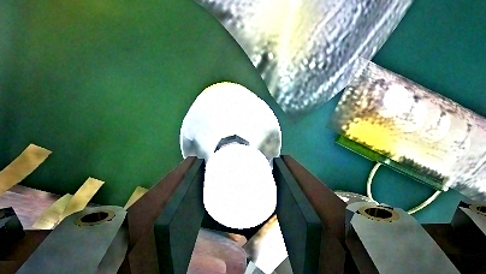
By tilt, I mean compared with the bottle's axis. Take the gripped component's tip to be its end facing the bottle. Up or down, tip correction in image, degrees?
Down 12°
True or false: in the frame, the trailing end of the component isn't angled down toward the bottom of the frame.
False
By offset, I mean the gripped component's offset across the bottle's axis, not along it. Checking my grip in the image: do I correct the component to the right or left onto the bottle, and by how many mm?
Left, 2.2 mm
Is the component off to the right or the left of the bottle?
It's off to the right.
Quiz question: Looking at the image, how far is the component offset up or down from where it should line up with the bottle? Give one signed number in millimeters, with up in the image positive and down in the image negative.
+2.7 mm
